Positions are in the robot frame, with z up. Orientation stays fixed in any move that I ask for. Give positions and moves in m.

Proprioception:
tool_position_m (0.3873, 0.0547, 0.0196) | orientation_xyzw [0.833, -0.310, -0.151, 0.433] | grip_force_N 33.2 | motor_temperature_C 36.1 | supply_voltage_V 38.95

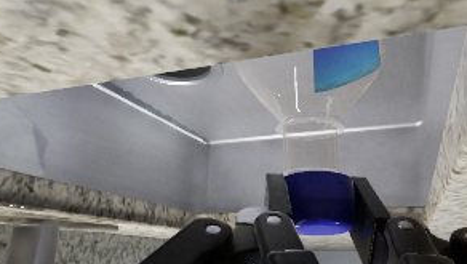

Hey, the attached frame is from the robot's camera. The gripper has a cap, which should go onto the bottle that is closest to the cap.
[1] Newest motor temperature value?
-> 36.1 C
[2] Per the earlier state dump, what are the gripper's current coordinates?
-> (0.3873, 0.0547, 0.0196)
